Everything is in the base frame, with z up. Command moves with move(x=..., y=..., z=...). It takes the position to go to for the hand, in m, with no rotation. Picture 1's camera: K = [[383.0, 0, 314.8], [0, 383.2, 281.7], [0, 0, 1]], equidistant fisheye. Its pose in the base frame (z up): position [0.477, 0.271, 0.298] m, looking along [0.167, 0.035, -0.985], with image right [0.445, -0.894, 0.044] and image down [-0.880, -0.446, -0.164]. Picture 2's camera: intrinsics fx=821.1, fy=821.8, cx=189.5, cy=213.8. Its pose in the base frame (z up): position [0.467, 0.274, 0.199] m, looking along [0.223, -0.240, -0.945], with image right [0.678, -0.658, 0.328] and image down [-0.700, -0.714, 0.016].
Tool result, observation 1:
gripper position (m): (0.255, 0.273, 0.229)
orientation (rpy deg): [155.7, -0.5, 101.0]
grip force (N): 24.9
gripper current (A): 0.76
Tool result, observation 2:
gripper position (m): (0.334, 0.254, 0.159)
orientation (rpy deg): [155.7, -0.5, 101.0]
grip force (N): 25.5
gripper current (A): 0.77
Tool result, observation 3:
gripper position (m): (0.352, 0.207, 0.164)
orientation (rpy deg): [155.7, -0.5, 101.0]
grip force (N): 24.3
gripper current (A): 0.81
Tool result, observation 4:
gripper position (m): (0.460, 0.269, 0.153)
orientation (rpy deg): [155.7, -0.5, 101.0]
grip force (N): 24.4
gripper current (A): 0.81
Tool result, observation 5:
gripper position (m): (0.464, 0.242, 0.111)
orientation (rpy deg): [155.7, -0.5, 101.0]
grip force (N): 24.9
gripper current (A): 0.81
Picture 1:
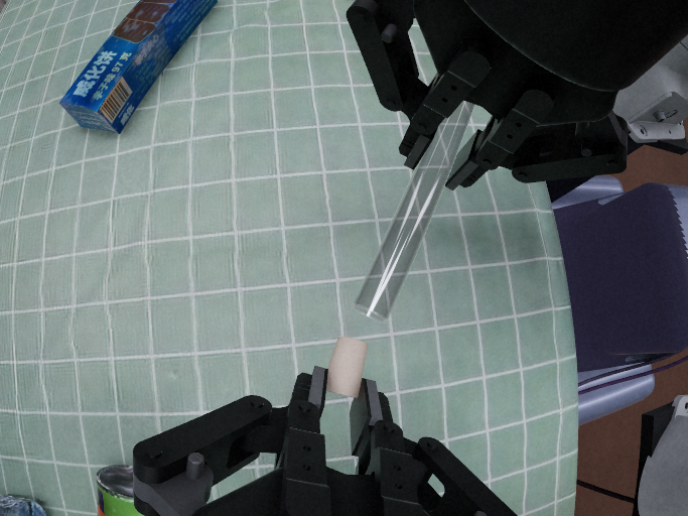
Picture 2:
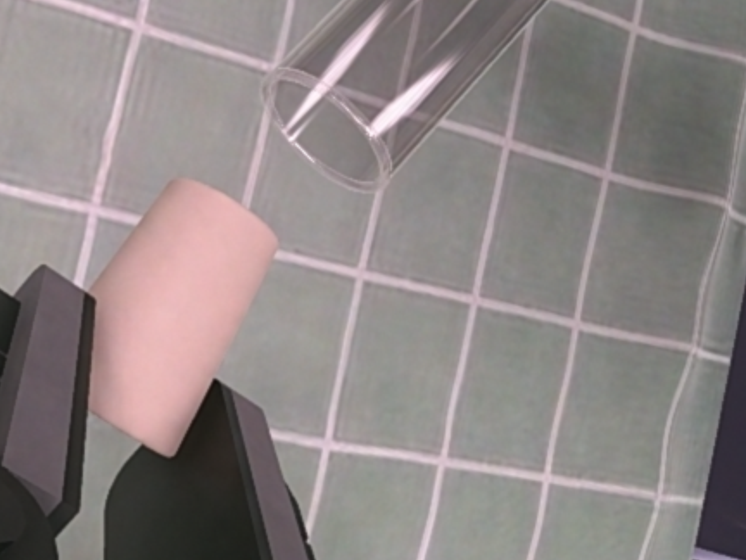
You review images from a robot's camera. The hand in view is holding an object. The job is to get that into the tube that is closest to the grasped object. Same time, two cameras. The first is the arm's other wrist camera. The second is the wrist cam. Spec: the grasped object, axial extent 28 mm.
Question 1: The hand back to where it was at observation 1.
move(x=0.255, y=0.273, z=0.229)
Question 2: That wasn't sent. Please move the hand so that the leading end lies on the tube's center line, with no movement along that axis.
move(x=0.464, y=0.241, z=0.115)
